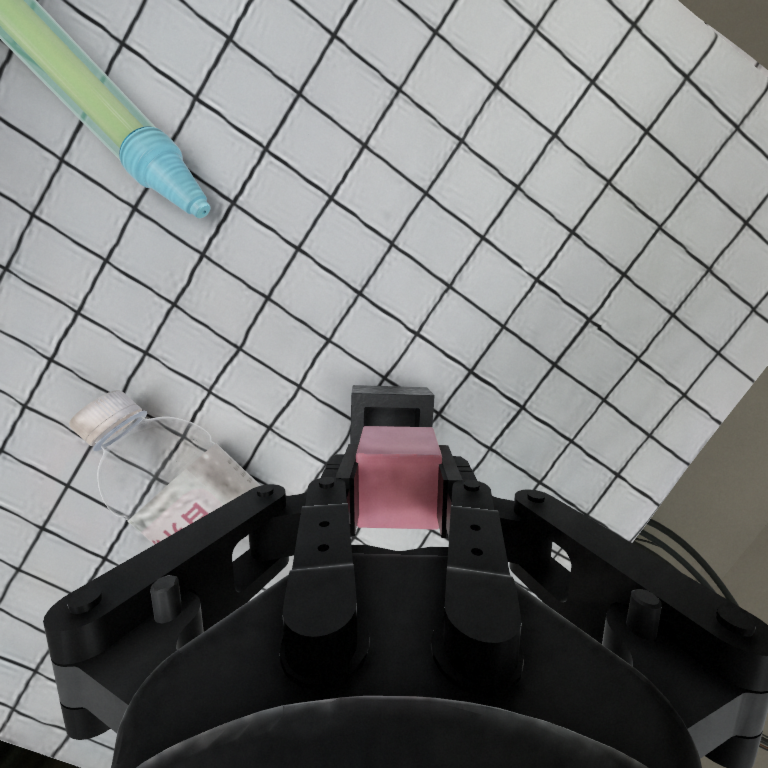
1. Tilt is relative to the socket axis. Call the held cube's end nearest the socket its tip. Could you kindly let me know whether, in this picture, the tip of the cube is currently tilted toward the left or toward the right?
The tip is tilted toward the right.
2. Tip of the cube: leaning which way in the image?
Right
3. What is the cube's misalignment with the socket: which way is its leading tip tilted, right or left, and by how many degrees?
Right, 5 degrees
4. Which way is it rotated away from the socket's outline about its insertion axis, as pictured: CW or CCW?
CCW
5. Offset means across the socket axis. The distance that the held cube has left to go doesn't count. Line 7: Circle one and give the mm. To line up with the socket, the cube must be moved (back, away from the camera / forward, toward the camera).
Back, away from the camera, 8.0 mm
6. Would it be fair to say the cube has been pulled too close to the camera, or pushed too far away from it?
pulled
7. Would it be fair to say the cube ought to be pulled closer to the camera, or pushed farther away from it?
pushed
